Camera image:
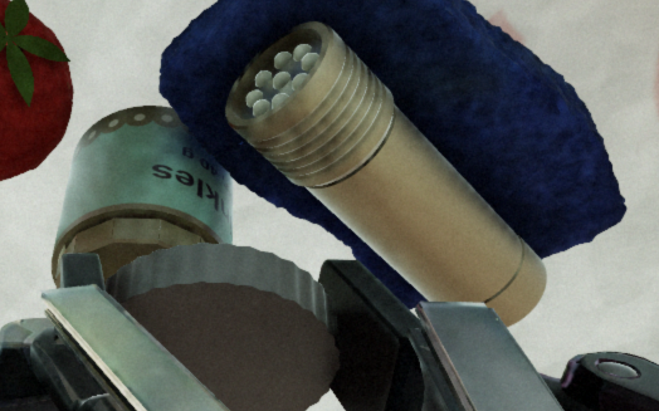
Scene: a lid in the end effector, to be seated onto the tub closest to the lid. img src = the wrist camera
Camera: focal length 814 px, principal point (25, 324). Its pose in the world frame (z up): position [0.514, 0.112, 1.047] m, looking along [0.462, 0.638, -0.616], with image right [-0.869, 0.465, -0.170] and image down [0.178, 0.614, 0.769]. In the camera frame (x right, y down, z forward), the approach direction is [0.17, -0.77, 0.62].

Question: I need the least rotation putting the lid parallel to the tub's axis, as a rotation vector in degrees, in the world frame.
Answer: [0, 0, 0]

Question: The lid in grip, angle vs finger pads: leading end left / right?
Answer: Right

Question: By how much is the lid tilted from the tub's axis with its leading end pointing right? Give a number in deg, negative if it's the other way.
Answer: -0.5

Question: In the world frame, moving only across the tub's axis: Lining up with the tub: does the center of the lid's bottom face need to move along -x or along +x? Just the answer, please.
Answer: +x

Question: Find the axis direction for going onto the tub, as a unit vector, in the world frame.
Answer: [0.00, 0.00, -1.00]

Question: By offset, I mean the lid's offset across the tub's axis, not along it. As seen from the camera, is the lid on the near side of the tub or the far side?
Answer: near

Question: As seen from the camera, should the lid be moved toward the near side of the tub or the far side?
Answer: far

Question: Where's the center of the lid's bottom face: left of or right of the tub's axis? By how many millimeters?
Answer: 16.5 mm right

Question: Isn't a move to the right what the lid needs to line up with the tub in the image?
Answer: No
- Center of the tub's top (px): (137, 298)
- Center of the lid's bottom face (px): (209, 327)
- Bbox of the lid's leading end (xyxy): [89, 242, 336, 395]
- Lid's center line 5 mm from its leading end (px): (208, 346)
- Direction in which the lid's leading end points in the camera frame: [0.16, -0.77, 0.62]
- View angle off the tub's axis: 48.9°
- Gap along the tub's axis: 29.8 mm
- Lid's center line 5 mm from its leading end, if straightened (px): (208, 346)
